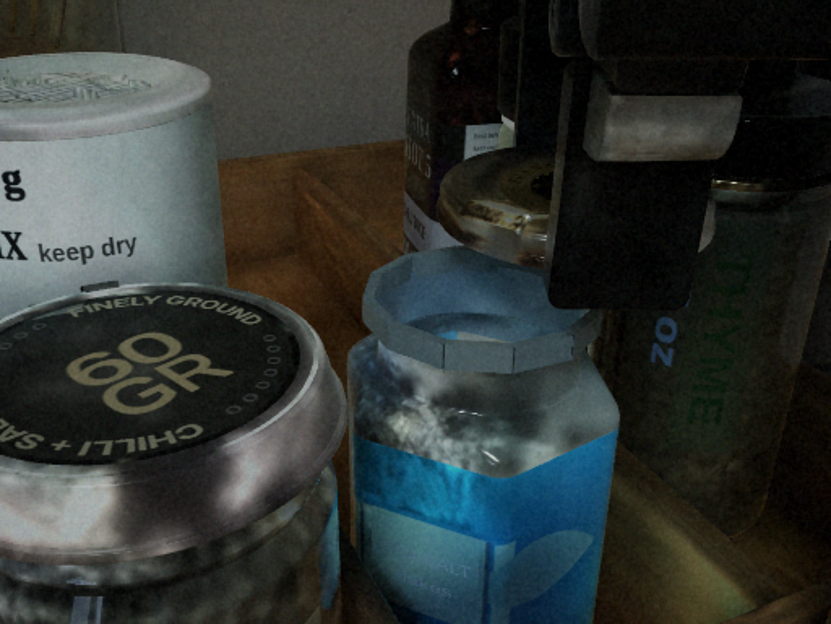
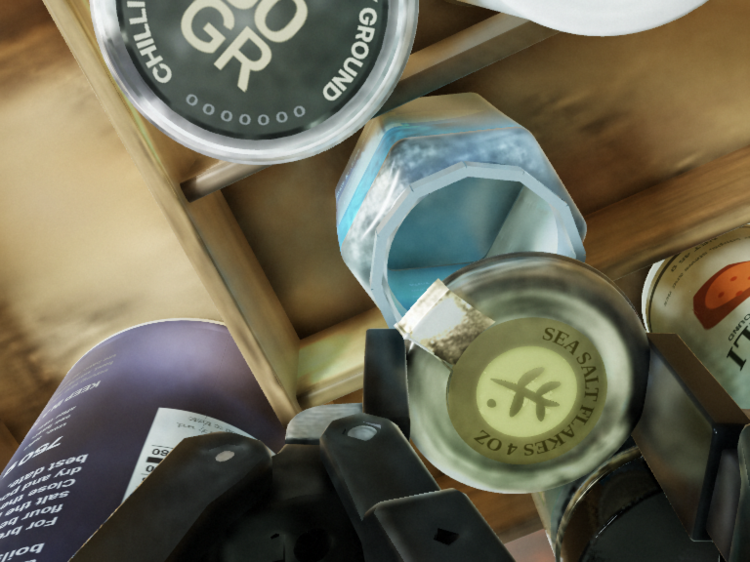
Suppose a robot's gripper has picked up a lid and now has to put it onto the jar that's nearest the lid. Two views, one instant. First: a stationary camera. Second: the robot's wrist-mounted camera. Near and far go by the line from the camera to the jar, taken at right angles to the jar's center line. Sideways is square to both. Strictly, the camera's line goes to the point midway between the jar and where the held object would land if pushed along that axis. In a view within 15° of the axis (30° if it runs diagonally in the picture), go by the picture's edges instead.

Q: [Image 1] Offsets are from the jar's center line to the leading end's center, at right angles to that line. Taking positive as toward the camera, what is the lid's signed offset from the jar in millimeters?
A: -9.2 mm
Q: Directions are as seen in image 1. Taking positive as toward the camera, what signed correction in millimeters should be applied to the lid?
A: +9.2 mm
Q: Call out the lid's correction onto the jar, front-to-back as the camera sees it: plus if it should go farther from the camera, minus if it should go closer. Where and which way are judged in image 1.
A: -9.2 mm
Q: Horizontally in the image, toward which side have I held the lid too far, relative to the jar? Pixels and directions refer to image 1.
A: The right.
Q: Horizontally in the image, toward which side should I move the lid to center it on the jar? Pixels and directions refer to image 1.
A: The left.
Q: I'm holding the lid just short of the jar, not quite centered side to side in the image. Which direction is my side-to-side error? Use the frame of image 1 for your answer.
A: Rightward.
